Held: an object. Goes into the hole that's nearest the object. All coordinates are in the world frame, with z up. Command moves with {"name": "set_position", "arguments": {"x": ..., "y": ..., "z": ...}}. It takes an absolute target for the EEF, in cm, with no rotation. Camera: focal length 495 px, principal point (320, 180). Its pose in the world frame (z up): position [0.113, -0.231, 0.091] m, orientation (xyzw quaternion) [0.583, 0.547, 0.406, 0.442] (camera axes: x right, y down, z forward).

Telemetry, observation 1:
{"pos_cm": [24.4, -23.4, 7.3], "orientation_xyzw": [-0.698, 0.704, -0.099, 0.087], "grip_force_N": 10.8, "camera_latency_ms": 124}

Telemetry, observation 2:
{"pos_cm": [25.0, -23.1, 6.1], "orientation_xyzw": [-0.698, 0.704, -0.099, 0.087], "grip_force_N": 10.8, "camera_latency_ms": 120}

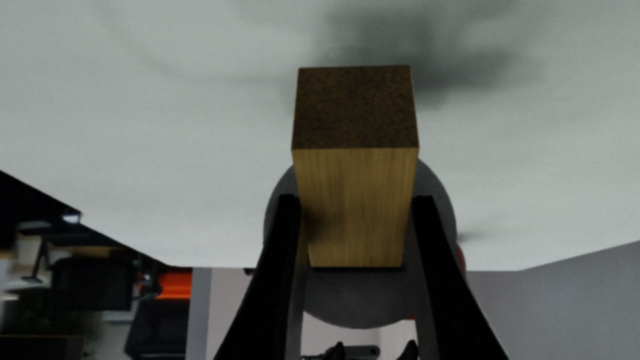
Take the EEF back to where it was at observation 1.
{"name": "set_position", "arguments": {"x": 24.4, "y": -23.4, "z": 7.3}}

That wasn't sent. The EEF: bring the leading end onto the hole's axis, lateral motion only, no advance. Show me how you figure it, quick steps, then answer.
Now at [25.0, -23.1, 6.1]
Move by [0.0, 0.1, -0.2]
x: 25.0 + 0.0 = 25.0
y: -23.1 + 0.1 = -23.0
z: 6.1 - 0.2 = 5.9
Answer: {"name": "set_position", "arguments": {"x": 25.0, "y": -23.0, "z": 5.9}}
